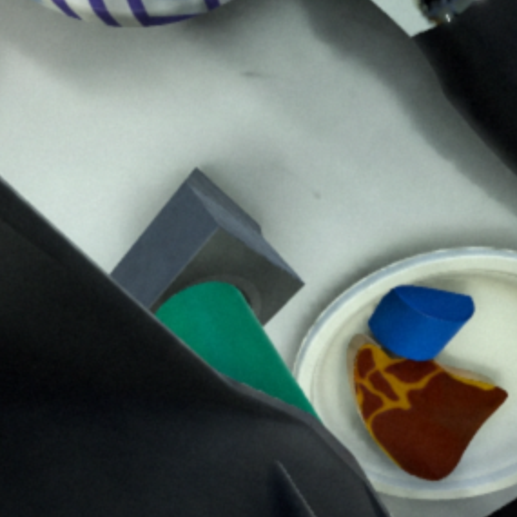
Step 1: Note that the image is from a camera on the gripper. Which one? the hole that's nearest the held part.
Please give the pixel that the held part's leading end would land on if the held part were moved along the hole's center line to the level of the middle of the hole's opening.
[189, 299]

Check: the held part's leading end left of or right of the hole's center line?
Left

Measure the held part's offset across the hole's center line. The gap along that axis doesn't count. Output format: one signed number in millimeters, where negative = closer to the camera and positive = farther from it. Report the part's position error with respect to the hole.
-13.1

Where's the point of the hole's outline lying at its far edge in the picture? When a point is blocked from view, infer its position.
[221, 346]

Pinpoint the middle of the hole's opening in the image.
[209, 320]

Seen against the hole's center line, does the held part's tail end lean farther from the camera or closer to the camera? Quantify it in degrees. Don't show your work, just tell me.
Farther, 6 deg

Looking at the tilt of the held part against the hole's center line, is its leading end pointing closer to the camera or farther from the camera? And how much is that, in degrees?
Closer, 6 deg

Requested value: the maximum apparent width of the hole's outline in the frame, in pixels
94 px

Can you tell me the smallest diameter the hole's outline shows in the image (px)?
61 px

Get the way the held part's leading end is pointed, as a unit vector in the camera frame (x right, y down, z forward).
[-0.37, -0.59, 0.71]

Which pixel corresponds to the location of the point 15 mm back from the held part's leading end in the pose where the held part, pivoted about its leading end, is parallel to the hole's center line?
[216, 358]

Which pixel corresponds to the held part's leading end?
[197, 318]

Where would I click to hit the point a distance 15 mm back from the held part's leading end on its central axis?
[217, 360]

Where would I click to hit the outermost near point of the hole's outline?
[195, 290]

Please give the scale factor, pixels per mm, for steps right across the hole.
3.0
